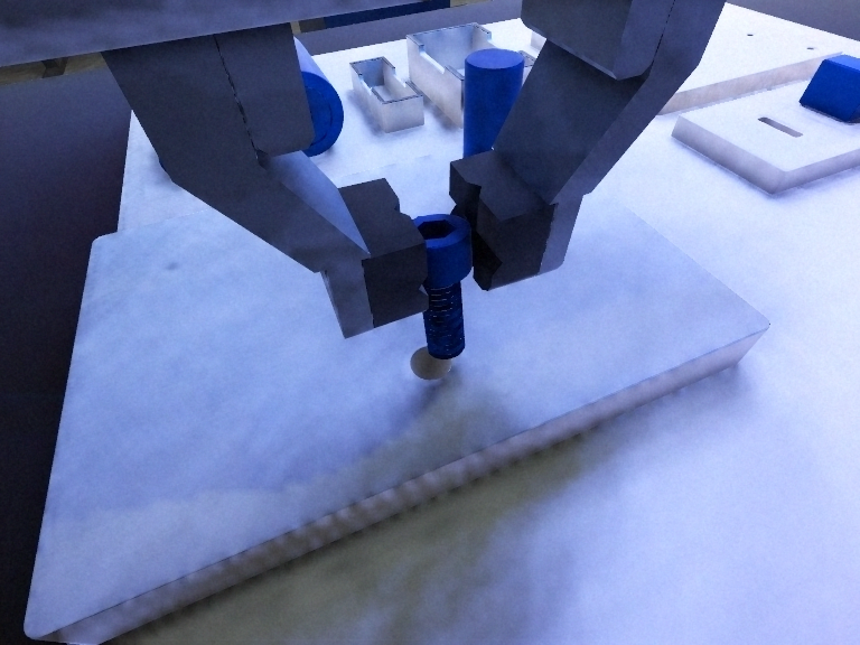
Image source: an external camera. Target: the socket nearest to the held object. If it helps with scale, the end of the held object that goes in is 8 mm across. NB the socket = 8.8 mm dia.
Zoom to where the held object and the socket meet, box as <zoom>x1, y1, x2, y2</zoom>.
<zoom>330, 210, 570, 450</zoom>
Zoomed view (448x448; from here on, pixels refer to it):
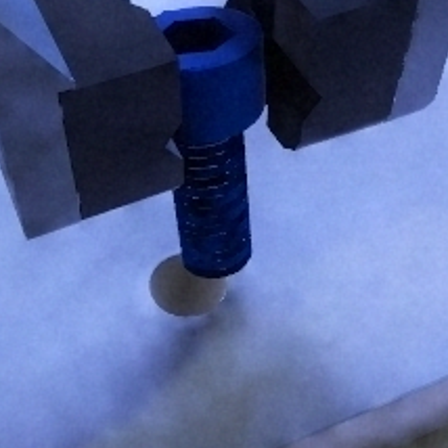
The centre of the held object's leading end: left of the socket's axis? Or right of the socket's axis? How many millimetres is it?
3.5 mm right
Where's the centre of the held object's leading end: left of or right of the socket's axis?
right
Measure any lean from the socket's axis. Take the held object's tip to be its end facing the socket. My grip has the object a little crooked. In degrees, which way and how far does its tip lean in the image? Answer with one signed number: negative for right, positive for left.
-3°
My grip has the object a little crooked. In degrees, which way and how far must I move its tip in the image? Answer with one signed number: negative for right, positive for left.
3°
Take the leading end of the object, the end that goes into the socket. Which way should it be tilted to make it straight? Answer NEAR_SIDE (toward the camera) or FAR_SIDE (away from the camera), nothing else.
FAR_SIDE
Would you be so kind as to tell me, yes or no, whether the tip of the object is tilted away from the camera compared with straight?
No
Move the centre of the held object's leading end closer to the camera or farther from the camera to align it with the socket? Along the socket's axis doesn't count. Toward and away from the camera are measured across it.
closer
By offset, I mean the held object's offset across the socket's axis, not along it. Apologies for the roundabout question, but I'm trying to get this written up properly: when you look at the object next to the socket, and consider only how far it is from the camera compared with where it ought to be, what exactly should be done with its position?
Move it closer to the camera
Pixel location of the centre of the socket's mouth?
[188, 283]
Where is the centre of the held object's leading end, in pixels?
[217, 256]
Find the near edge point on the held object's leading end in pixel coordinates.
[218, 281]
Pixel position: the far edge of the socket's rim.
[187, 252]
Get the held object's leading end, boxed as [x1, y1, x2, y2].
[182, 232, 252, 281]
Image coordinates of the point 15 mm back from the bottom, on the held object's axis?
[205, 149]
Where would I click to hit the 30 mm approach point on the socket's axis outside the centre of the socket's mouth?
[174, 86]
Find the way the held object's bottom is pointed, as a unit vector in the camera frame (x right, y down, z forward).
[0.10, 0.76, 0.64]
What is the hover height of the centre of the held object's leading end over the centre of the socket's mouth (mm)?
3.5
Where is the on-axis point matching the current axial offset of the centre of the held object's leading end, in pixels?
[186, 265]
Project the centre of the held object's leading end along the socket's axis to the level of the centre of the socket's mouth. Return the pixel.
[217, 274]
